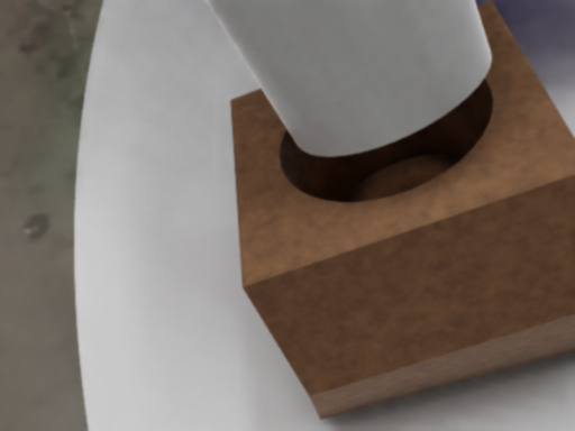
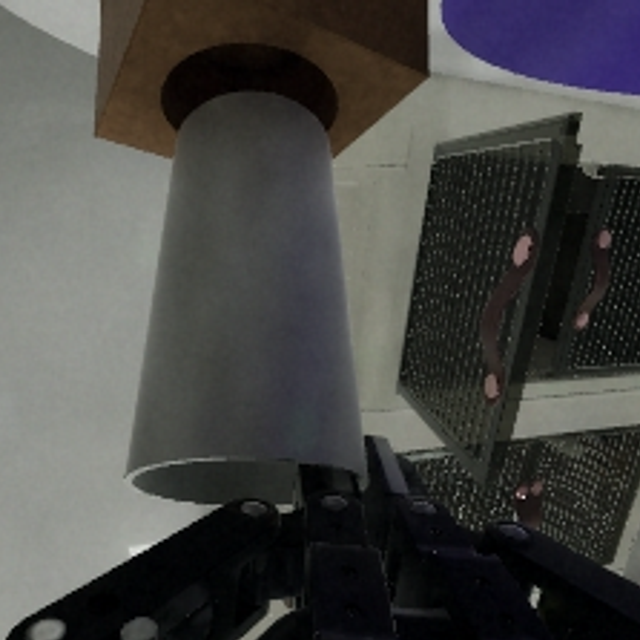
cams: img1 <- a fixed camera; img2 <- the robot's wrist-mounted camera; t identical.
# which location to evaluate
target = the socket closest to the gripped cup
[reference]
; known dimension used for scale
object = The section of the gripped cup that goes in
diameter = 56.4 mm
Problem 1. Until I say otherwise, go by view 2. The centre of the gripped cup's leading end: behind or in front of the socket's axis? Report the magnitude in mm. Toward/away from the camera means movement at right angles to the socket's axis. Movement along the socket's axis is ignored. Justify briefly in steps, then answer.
View 2: leading end at (253, 157), socket at (249, 110)
View 1: leading end at (389, 94), socket at (382, 123)
Let g be the gap along the axis, d the offset away from view 2's camera, and s the offset to the right in view 2
s ≈ 1.5 mm
In view 2 it looks 13.9 mm out along the axis: 0.82 g + 0.57 d = 13.9
In view 1 it looks 6.2 mm out along the axis: 0.81 g - 0.54 d + 0.23 s = 6.2
Solving: g = 12.0 mm, d = 7.1 mm
Answer: Behind, 7.1 mm

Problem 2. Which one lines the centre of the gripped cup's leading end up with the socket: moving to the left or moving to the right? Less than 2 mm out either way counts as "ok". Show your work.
Leading end at (253, 157), socket at (249, 110)
Gap along the axis ≈ 11.9 mm
Pushed straight in, it lands at (254, 124)
Its miss has a component of 4.6 px to the right
Scale that way ≈ 3.01 px/mm
Offset = 4.6 / 3.01 = 1.5 mm
Answer: ok

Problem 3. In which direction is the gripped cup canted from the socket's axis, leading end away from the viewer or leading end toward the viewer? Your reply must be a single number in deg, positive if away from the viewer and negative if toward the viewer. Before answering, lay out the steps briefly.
If it were straight, the gripped cup would be seen about 59° from end-on
It's seen about 47° from end-on
Its back end leans 59 - 47 = 12° toward the viewer, so its leading end points away from the viewer
Answer: +12

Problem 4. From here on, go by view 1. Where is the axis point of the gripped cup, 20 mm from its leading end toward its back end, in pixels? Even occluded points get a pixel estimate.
(356, 22)

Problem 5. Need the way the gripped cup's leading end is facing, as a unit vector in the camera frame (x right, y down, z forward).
[0.44, 0.77, 0.45]

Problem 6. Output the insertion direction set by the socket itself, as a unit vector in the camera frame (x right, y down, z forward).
[0.36, 0.69, 0.63]

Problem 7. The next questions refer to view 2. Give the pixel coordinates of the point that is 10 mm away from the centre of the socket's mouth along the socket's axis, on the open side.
(248, 139)

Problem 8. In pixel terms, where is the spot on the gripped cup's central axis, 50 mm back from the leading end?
(250, 287)

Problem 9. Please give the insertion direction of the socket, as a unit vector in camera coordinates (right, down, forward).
[0.02, -0.99, 0.11]

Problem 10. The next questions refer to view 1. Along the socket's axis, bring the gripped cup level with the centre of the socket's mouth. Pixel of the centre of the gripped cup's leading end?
(402, 130)

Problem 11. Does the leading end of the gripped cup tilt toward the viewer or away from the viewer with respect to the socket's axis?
Toward

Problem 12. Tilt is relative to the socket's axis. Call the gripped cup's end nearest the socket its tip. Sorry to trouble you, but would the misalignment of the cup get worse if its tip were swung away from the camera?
No
